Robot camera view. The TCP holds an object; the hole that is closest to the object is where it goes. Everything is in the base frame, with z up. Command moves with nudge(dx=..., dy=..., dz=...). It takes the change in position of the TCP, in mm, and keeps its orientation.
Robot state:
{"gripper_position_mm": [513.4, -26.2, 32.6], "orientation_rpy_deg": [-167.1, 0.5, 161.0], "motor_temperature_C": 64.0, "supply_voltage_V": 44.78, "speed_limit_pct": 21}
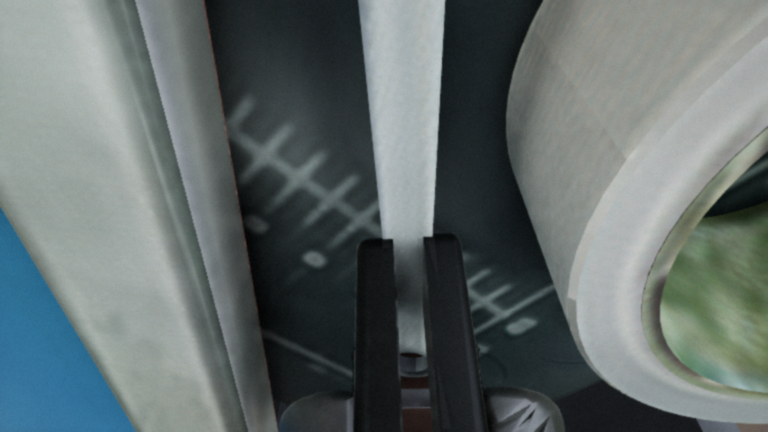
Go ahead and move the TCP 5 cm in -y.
nudge(dx=0.0, dy=-50.0, dz=0.0)
